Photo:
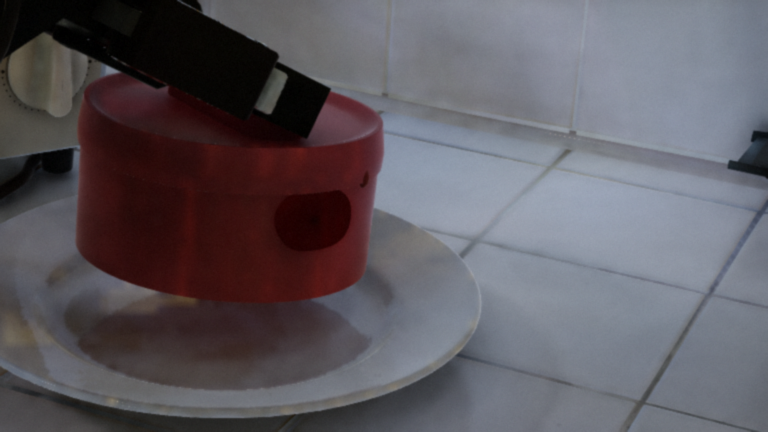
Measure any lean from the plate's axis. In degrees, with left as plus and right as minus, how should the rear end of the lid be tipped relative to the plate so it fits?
+3°

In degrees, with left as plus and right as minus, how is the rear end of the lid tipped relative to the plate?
-3°

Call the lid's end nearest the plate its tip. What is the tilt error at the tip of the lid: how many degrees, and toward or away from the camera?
5° toward the camera

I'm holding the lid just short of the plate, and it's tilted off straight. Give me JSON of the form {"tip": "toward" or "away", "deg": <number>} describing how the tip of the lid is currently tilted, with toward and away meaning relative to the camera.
{"tip": "toward", "deg": 5}

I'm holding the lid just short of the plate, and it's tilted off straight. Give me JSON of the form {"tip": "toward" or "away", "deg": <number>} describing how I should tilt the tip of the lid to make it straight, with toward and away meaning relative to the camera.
{"tip": "away", "deg": 5}

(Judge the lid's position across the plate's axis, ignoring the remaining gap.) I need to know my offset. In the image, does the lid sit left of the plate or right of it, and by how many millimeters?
Right of it, 2.0 mm

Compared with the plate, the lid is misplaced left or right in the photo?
Right

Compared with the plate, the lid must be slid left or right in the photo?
Left

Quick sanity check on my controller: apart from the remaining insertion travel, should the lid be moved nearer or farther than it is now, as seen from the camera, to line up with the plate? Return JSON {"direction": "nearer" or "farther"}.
{"direction": "nearer"}

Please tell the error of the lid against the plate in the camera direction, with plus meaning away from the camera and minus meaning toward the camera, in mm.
+13.4 mm
